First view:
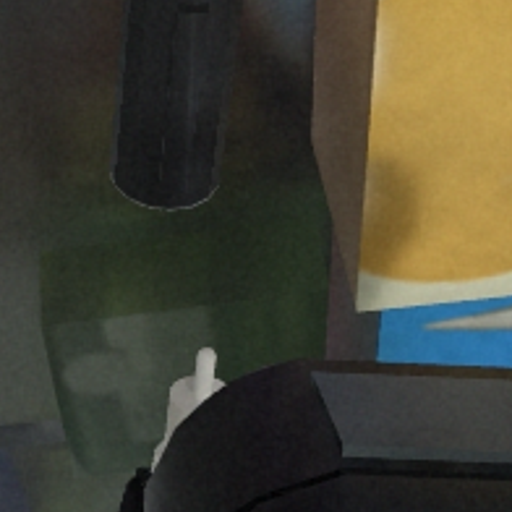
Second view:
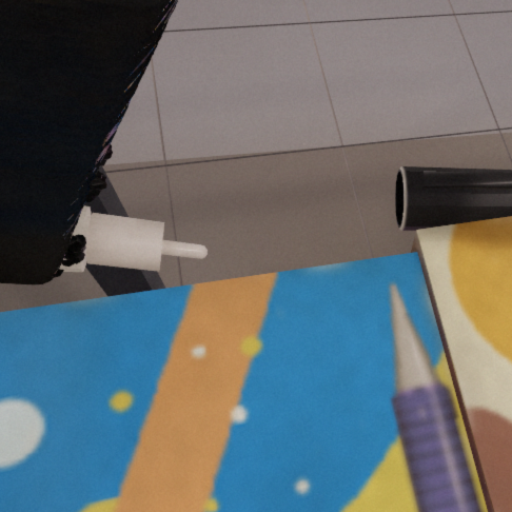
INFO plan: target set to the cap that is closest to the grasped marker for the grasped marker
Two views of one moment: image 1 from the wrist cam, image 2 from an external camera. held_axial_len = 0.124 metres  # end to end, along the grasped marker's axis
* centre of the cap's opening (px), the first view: (164, 174)
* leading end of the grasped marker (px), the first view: (207, 349)
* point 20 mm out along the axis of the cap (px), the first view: (149, 315)
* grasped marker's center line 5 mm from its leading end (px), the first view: (203, 384)
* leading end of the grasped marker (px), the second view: (207, 252)
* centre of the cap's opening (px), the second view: (399, 198)
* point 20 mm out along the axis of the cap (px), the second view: (273, 197)
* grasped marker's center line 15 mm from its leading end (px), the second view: (99, 239)
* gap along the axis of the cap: 30.2 mm
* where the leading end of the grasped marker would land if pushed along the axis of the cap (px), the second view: (400, 251)
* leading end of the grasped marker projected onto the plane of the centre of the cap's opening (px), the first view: (240, 147)
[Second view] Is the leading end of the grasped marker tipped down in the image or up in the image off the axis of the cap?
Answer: down
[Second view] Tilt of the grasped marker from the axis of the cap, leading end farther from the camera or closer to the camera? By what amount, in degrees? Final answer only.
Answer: farther, 11.9°
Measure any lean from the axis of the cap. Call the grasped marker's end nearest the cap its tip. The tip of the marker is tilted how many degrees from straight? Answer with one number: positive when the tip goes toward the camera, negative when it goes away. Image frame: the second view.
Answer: -11.9°
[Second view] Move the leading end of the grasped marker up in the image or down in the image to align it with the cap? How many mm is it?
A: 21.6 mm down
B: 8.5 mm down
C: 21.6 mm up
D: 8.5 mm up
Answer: D
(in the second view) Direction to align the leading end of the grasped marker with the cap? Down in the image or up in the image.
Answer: up
